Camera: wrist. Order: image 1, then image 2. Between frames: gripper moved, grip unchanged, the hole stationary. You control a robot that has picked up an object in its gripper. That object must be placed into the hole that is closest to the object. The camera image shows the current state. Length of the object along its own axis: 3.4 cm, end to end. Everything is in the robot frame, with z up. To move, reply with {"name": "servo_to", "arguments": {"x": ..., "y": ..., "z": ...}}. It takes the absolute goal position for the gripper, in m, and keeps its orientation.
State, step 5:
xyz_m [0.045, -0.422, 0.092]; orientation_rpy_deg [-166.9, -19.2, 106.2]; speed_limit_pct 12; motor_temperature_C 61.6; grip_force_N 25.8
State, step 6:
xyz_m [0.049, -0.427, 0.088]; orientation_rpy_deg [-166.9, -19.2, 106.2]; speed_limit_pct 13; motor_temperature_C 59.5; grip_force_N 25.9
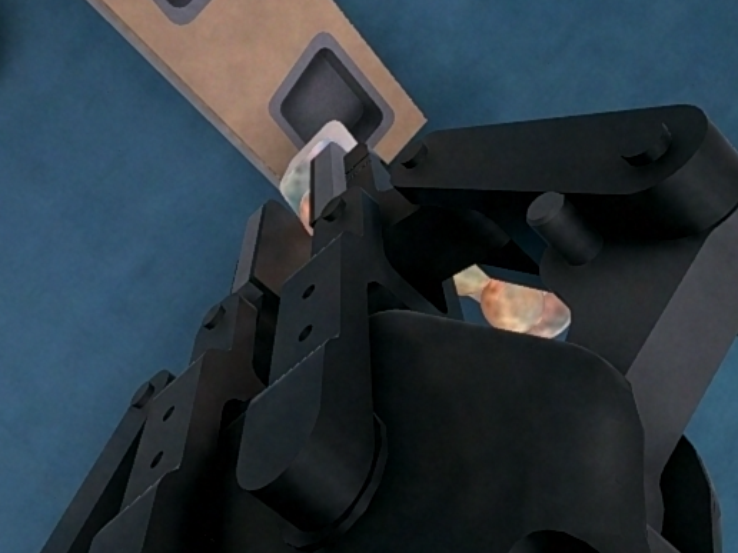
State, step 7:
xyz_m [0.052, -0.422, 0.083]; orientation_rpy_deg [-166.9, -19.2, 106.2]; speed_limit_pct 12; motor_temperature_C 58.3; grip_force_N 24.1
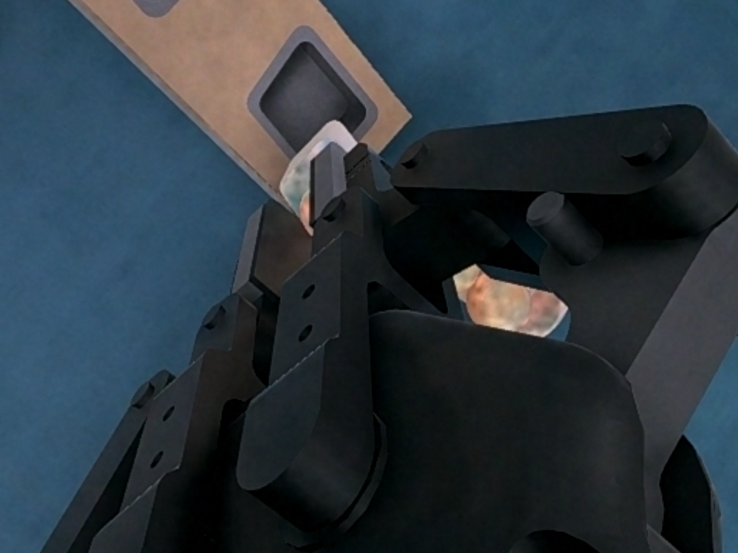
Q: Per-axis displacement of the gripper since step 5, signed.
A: [0.007, 0.000, -0.009]

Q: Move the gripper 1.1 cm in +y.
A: {"name": "servo_to", "arguments": {"x": 0.052, "y": -0.411, "z": 0.083}}
